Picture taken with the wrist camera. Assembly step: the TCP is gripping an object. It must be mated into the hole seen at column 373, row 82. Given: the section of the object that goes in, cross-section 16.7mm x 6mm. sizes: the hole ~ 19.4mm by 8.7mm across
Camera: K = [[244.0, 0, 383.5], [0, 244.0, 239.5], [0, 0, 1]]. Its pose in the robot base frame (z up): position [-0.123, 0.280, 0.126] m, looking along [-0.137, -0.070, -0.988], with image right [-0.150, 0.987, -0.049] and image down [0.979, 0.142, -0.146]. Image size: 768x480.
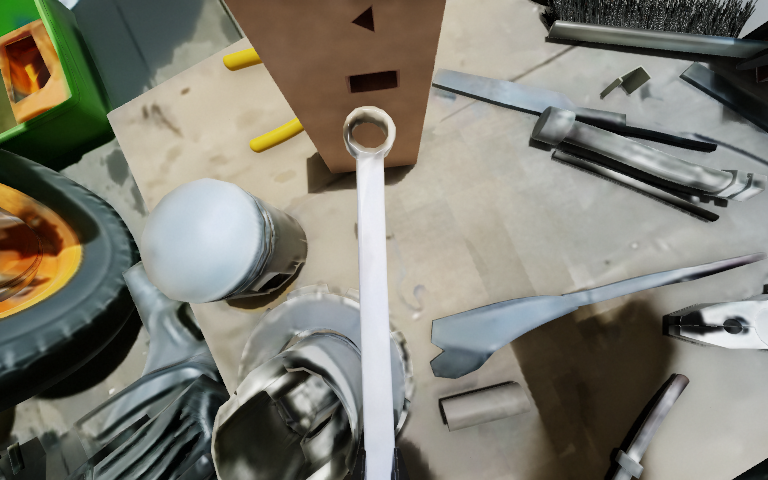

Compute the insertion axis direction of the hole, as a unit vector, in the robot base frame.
[-0.97, -0.25, 0.00]
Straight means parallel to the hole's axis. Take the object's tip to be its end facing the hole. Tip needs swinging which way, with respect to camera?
Away from the camera.
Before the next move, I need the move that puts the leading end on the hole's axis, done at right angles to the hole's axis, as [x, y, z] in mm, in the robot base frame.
[-0.6, 2.2, -13.8]
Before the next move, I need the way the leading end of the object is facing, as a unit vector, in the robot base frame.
[-0.98, -0.18, 0.05]
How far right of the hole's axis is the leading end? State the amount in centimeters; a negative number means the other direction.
-0.3
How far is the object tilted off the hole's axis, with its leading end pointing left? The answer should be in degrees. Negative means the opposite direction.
-4
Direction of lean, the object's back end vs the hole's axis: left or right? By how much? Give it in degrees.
left, 4°
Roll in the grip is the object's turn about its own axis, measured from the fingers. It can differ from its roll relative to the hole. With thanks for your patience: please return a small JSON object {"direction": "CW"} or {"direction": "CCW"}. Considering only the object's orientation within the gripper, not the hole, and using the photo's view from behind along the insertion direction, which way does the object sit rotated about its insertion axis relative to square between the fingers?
{"direction": "CW"}
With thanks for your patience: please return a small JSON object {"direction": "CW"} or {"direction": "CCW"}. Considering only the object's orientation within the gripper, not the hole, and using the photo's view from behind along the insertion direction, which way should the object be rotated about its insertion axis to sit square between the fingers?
{"direction": "CCW"}
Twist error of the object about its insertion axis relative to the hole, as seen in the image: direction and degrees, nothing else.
clockwise 11°
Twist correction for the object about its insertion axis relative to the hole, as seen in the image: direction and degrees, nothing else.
counterclockwise 11°
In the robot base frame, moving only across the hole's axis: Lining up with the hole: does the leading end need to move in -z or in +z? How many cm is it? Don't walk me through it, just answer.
-z, 1.4 cm
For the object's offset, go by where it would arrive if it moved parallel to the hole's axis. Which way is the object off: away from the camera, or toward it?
toward
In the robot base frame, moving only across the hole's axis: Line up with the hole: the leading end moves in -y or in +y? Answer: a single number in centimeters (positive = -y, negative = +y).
-0.2
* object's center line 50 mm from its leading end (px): [373, 264]
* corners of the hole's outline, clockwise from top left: [346, 76], [397, 69], [397, 87], [351, 93]
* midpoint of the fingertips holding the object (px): [380, 446]
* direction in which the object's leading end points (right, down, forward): [-0.03, -1.00, 0.09]
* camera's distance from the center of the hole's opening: 11.6 cm
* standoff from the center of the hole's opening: 2.3 cm
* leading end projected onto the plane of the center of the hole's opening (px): [363, 51]
